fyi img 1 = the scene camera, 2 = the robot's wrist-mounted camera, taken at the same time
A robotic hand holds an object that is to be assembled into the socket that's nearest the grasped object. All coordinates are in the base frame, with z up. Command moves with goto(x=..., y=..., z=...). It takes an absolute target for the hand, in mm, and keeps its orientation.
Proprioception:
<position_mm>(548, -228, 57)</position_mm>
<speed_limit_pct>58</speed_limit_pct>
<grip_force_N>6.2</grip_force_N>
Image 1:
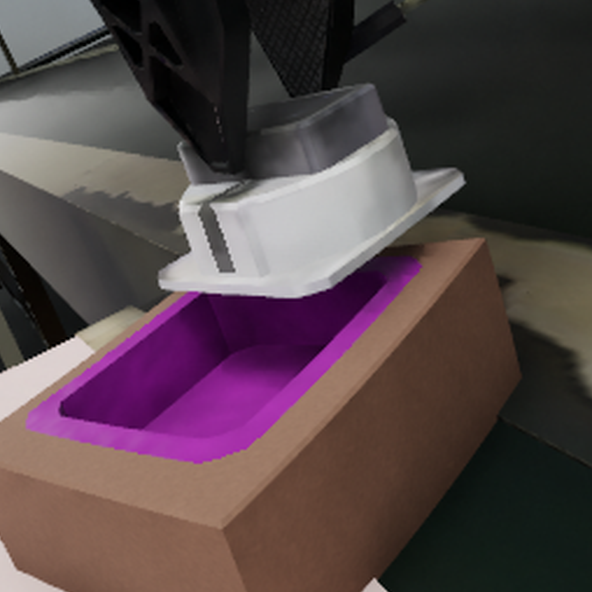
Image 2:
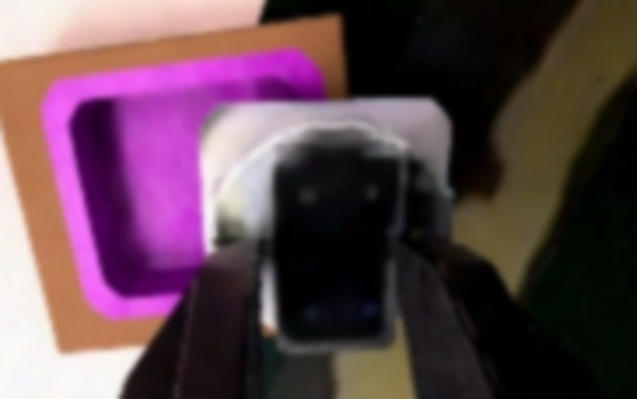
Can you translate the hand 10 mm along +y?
goto(x=548, y=-218, z=57)
